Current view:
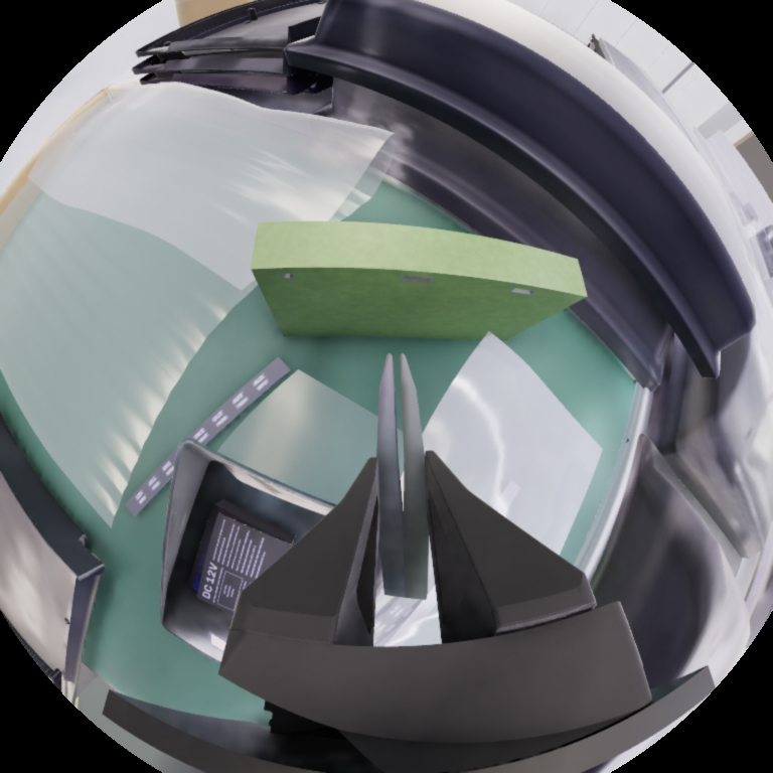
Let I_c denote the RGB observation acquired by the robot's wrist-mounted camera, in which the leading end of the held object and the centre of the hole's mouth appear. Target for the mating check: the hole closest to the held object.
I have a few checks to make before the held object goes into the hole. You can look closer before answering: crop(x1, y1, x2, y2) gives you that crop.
crop(250, 200, 520, 470)
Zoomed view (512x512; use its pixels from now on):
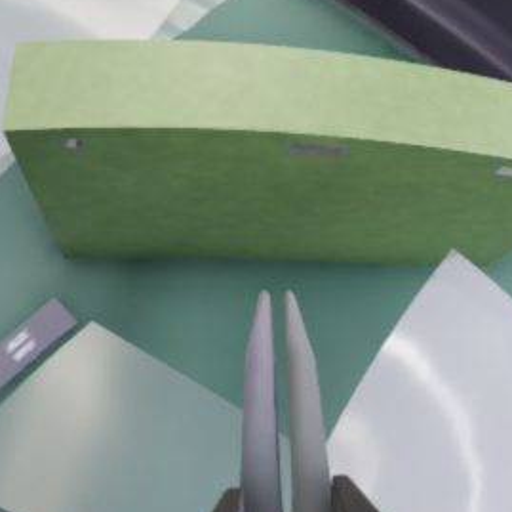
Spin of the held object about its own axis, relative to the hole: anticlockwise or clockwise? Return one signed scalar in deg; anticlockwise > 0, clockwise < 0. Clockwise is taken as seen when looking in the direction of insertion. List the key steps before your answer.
Across its leading end, its midline runs from [260, 290] to [292, 287]
Matched to the hole, that would run from [259, 288] to [292, 289]
So it's rolled about 23° anticlockwise
Answer: 23
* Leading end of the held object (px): [276, 289]
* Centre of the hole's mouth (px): [317, 149]
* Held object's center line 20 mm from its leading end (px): [281, 382]
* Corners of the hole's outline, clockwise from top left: [294, 143], [345, 147], [340, 156], [290, 152]
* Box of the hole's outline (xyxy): [290, 143, 345, 156]
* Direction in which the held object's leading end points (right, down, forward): [-0.04, -0.98, 0.17]
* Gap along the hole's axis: 33.7 mm
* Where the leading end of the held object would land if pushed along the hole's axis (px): [270, 148]
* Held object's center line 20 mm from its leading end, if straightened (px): [280, 382]
